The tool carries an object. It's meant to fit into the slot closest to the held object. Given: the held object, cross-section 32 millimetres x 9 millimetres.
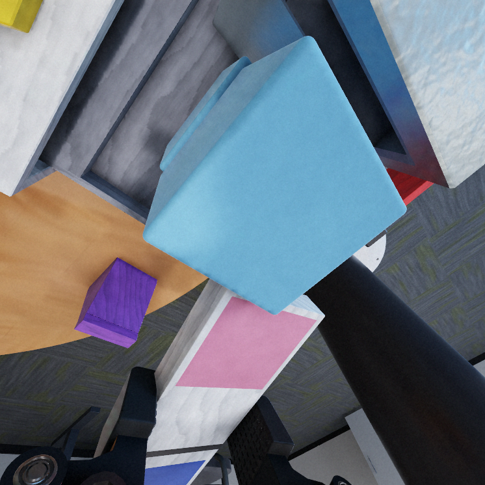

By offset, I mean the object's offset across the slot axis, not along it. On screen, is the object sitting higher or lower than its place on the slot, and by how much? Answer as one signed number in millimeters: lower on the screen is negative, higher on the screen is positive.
-19.6 mm

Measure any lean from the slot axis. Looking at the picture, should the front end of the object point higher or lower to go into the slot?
lower

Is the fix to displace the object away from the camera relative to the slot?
No

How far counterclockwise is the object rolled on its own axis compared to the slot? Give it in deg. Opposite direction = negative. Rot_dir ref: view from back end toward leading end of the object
-3

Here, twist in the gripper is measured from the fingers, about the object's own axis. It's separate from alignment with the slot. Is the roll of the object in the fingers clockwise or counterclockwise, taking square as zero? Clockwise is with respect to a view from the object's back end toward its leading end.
Clockwise
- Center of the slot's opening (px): [351, 85]
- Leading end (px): [275, 291]
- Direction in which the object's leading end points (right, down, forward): [0.50, -0.83, -0.26]
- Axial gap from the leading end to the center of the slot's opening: 39.2 mm
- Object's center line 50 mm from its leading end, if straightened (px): [163, 389]
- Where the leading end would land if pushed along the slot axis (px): [416, 169]
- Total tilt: 13°
